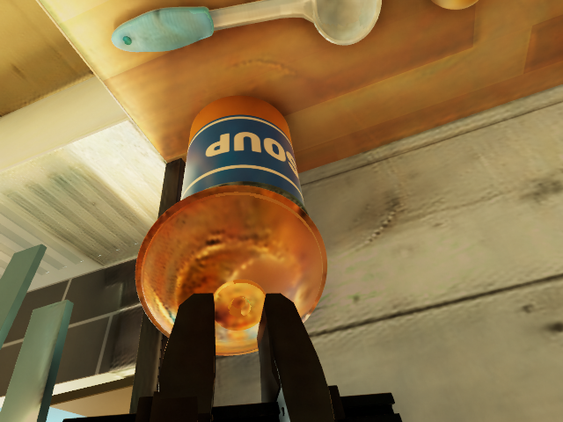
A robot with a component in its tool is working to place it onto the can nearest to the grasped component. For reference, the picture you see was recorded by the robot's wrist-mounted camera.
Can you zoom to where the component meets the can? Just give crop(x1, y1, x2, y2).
crop(120, 92, 450, 422)
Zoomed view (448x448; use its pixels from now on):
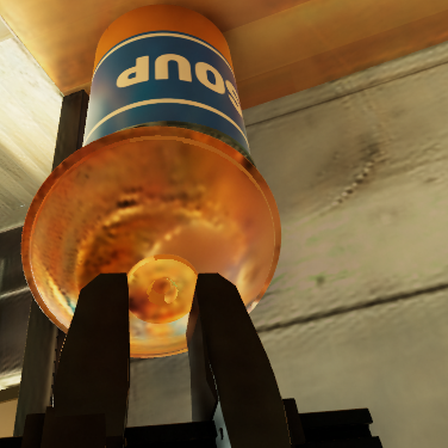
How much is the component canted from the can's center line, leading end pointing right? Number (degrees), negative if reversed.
-3
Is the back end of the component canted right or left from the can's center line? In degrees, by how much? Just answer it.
3° right
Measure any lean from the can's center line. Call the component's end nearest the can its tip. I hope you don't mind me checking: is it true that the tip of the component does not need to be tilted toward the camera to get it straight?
No
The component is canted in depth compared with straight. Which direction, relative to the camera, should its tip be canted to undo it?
Toward the camera
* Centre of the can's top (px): [168, 193]
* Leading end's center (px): [157, 250]
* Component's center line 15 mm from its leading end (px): [160, 275]
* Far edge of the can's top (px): [168, 244]
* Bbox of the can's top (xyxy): [72, 125, 258, 244]
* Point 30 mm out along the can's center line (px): [170, 264]
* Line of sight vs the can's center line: 50°
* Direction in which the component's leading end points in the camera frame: [-0.18, -0.31, 0.93]
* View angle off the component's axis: 29°
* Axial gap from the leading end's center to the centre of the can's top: 24.9 mm
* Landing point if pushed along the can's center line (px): [157, 192]
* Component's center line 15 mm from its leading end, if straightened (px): [158, 292]
